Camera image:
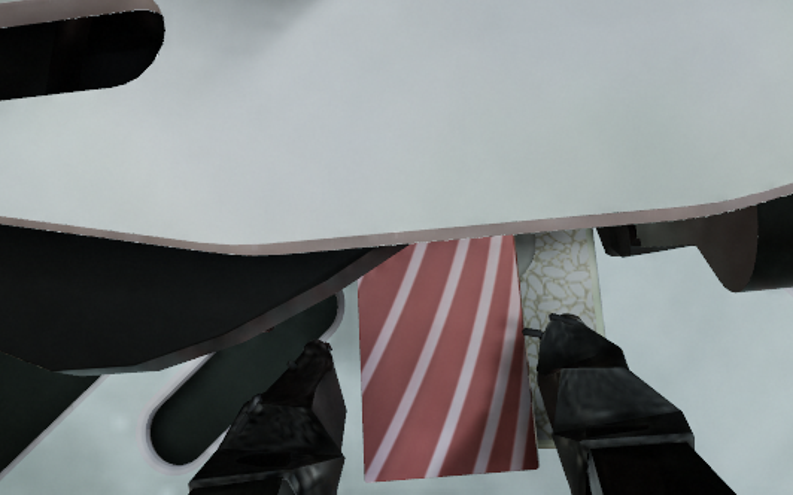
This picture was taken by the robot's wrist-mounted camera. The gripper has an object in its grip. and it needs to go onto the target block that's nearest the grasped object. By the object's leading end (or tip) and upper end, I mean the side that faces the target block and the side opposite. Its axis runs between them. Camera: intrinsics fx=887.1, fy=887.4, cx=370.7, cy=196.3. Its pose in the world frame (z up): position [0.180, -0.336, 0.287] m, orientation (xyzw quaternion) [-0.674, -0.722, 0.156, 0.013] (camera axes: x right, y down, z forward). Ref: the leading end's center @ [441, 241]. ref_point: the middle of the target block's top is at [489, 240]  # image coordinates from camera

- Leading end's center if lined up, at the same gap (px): [486, 231]
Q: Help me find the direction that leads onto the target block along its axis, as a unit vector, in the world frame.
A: [0.00, 0.00, -1.00]
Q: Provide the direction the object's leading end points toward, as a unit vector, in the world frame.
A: [0.09, 0.02, -1.00]
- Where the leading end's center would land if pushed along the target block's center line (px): [446, 249]
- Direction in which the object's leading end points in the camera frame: [0.20, 0.33, 0.92]
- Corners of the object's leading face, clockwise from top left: [361, 53], [495, 34], [540, 471], [378, 480]
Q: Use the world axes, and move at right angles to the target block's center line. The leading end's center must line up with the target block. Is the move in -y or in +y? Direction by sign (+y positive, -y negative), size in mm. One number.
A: 7.2
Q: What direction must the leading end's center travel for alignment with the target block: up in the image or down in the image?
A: Up
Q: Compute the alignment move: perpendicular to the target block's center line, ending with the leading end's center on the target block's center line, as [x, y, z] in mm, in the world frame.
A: [-2.0, 7.2, 0.0]
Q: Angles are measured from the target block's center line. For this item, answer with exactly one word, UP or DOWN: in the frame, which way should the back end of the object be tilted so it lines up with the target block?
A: DOWN
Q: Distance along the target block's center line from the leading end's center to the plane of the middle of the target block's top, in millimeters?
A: Unclear from nearly end-on: about 0 to 14 mm. A side view would help.
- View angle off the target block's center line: 12°
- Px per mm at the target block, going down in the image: 5.6
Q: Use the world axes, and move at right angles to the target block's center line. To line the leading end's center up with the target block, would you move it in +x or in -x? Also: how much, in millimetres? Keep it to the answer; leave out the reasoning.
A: 2.0 mm -x
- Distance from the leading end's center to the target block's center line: 7.5 mm
